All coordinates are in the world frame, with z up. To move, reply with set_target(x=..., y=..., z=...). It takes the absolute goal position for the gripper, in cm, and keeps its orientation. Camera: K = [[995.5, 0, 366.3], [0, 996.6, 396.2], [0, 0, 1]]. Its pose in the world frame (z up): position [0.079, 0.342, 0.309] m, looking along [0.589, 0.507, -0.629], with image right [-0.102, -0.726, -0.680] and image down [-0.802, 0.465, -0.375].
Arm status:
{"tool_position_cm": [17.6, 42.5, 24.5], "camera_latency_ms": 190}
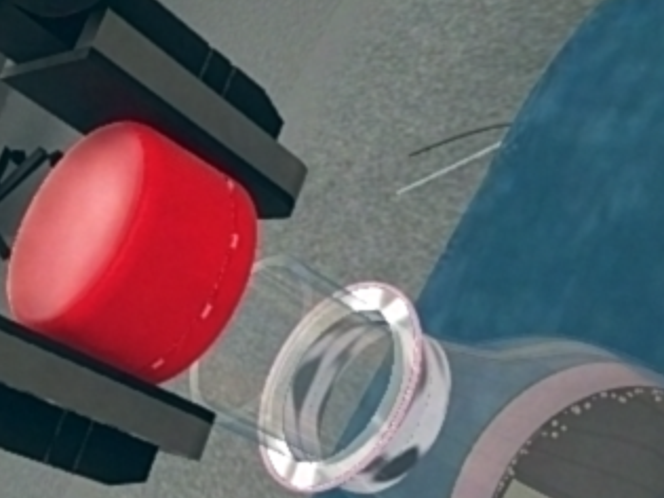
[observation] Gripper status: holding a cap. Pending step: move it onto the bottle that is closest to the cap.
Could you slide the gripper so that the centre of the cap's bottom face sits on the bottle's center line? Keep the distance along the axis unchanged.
set_target(x=16.9, y=42.2, z=24.5)

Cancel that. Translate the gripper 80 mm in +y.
set_target(x=17.6, y=50.5, z=24.5)
